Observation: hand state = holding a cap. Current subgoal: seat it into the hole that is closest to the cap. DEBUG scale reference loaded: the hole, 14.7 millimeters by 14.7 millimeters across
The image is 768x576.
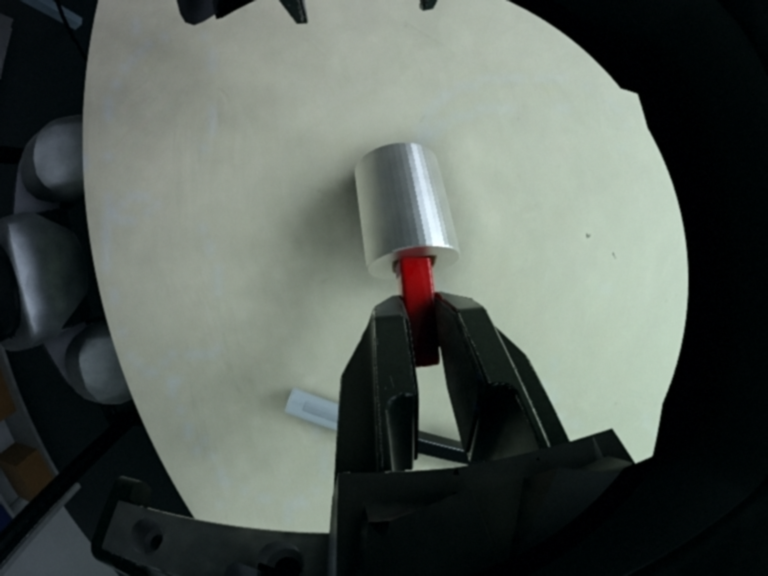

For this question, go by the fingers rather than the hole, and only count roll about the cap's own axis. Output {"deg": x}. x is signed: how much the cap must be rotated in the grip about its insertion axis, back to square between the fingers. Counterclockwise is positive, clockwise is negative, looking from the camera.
{"deg": 8}
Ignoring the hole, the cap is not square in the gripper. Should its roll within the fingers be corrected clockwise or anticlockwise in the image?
Anticlockwise
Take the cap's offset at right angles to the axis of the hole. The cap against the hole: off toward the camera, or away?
toward the camera
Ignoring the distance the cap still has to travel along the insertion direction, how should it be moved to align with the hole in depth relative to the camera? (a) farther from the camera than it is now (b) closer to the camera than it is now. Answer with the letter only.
a
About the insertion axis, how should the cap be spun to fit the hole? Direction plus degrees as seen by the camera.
CCW 10°
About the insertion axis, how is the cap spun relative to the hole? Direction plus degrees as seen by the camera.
CW 10°
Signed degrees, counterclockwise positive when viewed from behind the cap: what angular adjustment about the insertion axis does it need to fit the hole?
+10
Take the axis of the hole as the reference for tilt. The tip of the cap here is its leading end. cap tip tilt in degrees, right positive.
4
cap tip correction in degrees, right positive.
-4
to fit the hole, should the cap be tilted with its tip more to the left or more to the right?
left
